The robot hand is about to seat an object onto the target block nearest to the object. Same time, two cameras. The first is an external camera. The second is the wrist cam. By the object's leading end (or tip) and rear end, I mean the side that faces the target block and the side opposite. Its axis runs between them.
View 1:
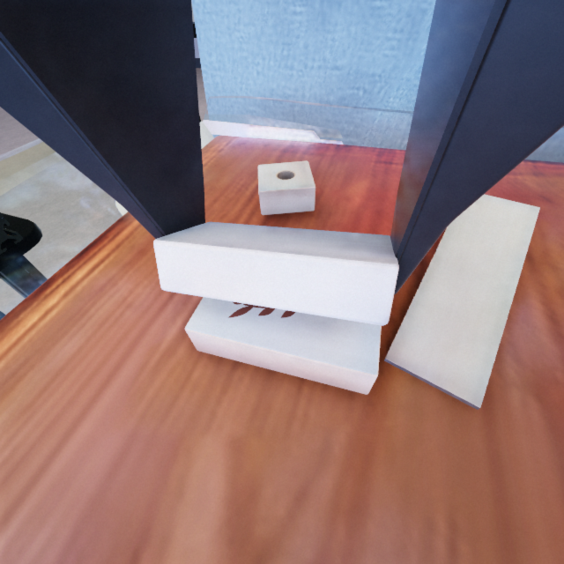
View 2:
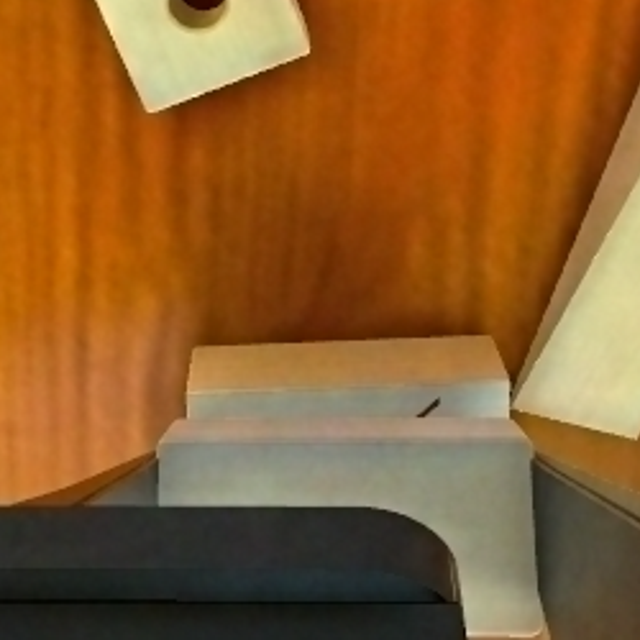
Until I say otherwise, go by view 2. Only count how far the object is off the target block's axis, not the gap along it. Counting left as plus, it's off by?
2.0 mm
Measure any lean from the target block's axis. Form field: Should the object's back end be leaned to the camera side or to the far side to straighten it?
The back end should be leaned 26° to the far side.
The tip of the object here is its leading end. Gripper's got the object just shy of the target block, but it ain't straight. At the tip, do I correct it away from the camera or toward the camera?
Toward
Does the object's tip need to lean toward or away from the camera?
It needs to lean toward the camera.
